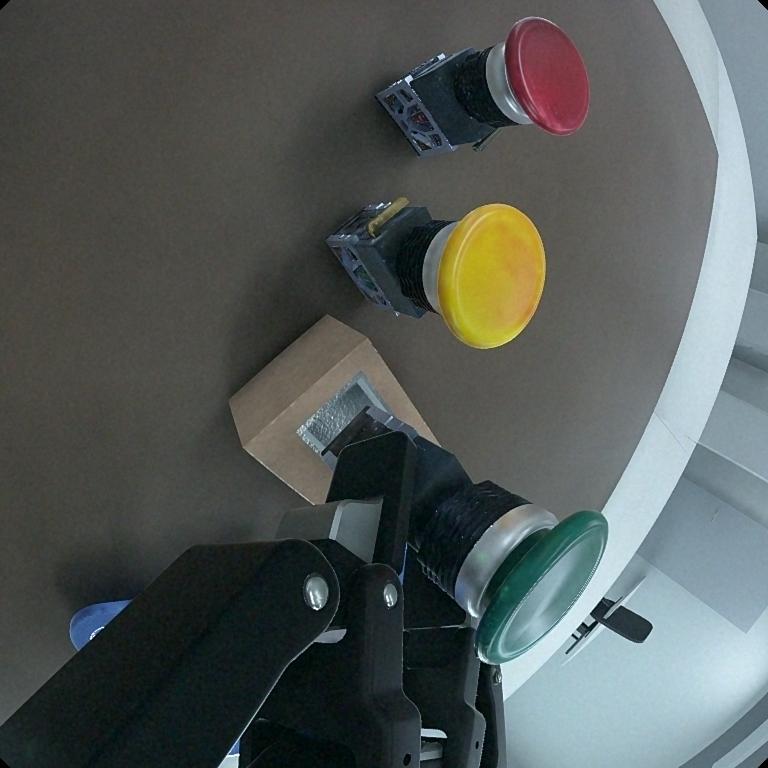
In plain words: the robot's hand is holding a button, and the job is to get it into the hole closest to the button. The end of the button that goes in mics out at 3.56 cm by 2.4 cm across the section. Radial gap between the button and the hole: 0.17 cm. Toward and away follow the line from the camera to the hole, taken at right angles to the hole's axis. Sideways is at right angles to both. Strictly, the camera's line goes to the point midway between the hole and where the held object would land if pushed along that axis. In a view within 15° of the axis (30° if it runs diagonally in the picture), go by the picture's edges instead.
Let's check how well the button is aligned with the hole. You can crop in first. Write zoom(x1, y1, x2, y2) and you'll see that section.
zoom(210, 320, 590, 700)
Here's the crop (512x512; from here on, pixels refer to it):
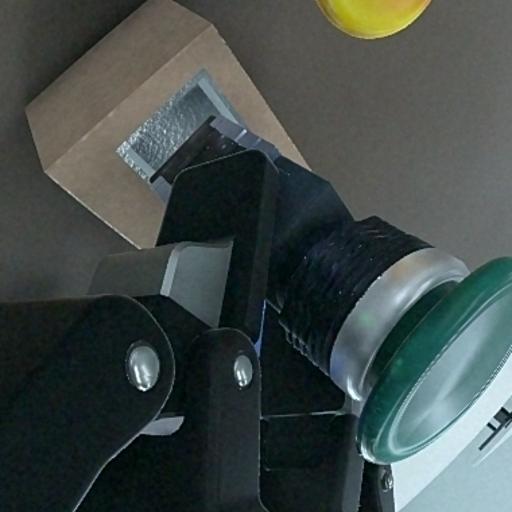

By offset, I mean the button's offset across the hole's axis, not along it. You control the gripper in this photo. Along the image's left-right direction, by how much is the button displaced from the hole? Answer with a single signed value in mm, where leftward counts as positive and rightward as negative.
+2.3 mm

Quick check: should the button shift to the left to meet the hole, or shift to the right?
It should shift to the right.

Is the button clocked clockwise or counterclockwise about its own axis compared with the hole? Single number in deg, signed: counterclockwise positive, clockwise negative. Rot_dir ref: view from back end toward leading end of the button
-1

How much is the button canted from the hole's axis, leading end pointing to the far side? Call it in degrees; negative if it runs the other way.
+6

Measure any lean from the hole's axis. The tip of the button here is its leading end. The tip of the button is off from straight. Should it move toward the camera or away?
toward

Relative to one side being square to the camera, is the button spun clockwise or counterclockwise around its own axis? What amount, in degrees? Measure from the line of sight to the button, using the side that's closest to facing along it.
Clockwise, 6°
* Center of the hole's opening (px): [202, 158]
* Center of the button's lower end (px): [217, 188]
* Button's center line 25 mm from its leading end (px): [272, 233]
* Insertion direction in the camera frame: [-0.48, -0.36, 0.80]
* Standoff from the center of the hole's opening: 12.0 mm
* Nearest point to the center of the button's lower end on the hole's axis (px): [222, 180]
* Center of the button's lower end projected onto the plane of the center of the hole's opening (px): [197, 165]
